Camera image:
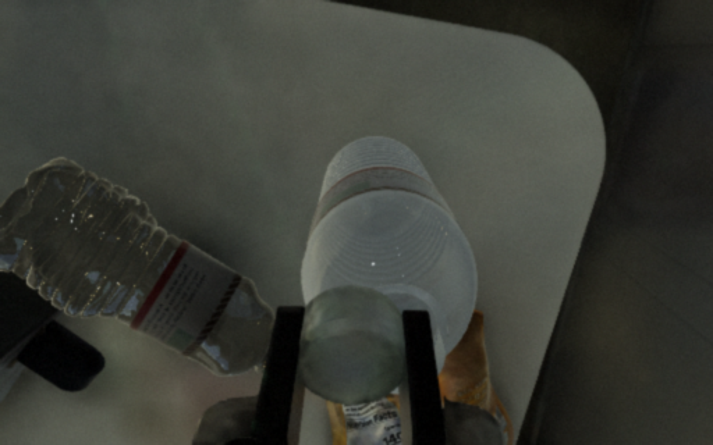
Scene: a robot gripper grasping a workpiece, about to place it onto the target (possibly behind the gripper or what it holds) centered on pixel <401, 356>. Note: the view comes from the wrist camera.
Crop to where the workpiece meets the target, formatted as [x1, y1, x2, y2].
[200, 145, 500, 445]
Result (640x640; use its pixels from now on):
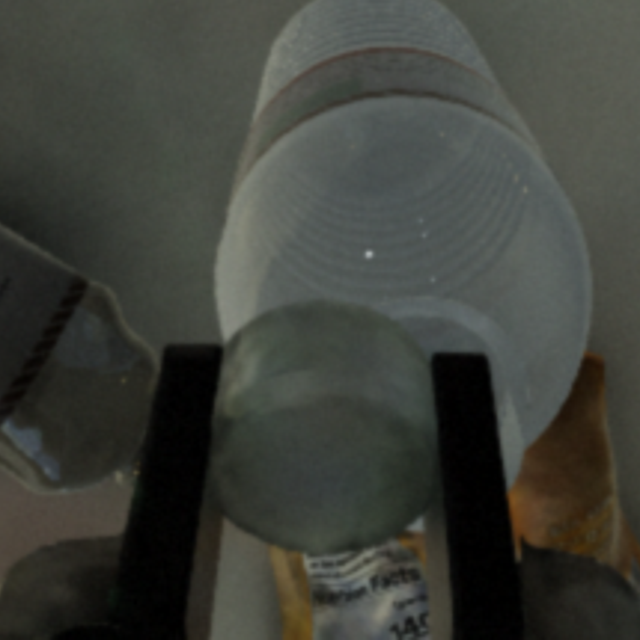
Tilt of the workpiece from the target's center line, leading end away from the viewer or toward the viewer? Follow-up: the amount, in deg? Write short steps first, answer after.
If it were straight, the workpiece would be seen about 30° from end-on
It's seen about 39° from end-on
Its tail end leans 39 - 30 = 9° away from the viewer, so its leading end points toward the viewer
Answer: toward, 9°
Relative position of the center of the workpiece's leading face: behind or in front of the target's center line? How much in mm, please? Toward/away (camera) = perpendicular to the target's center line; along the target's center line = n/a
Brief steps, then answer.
Leading end at (322, 392), target at (428, 452)
Gap along the axis ≈ 3.7 mm
Pushed straight on, it lands at (323, 377)
Its miss has a component of 81.7 px toward the viewer
Scale that way ≈ 6.97 px/mm
Offset = 81.7 / 6.97 = 11.7 mm
Answer: in front, 11.7 mm
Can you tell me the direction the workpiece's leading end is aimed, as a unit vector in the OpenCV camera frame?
[-0.01, -0.46, 0.89]
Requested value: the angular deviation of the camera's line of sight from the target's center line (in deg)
33°
